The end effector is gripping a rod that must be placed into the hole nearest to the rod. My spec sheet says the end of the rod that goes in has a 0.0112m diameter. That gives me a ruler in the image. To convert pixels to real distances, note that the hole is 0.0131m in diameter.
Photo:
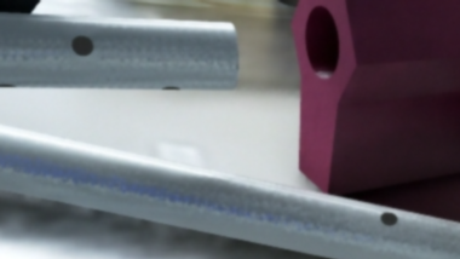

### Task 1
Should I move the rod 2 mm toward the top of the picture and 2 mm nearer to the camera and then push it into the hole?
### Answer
No. That move goes the wrong way. Swing the rod's rear end 5 degrees toward the bottom of the picture and 15 degrees nearer to the camera, pivoting on its leading end. Shift the rod 2 mm toward the top of the picture and 2 mm further from the camera. Then guide it straight in.
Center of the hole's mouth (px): (321, 42)
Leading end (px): (235, 57)
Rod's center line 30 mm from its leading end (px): (40, 51)
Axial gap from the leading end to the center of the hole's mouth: 18 mm
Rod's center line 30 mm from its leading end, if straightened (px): (44, 69)
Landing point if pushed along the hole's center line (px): (327, 51)
